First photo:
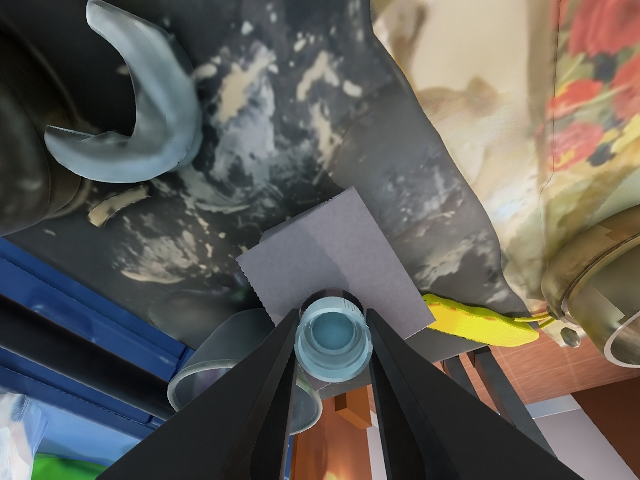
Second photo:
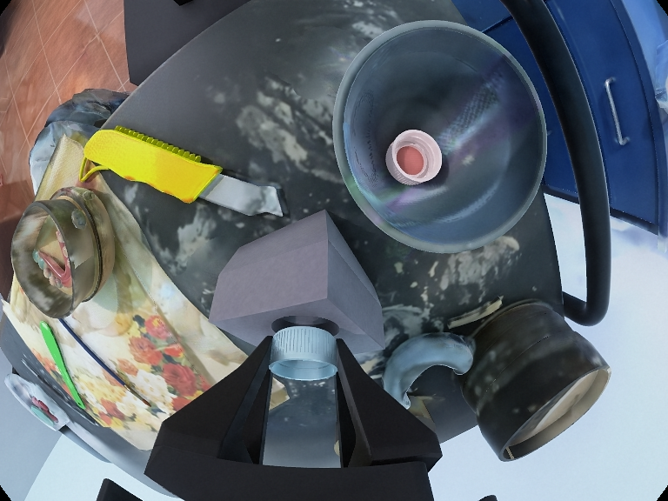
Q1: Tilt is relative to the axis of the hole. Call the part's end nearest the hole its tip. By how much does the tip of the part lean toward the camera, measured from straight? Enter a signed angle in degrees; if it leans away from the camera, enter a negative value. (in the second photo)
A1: -6°

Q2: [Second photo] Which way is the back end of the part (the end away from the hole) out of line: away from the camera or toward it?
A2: Toward it
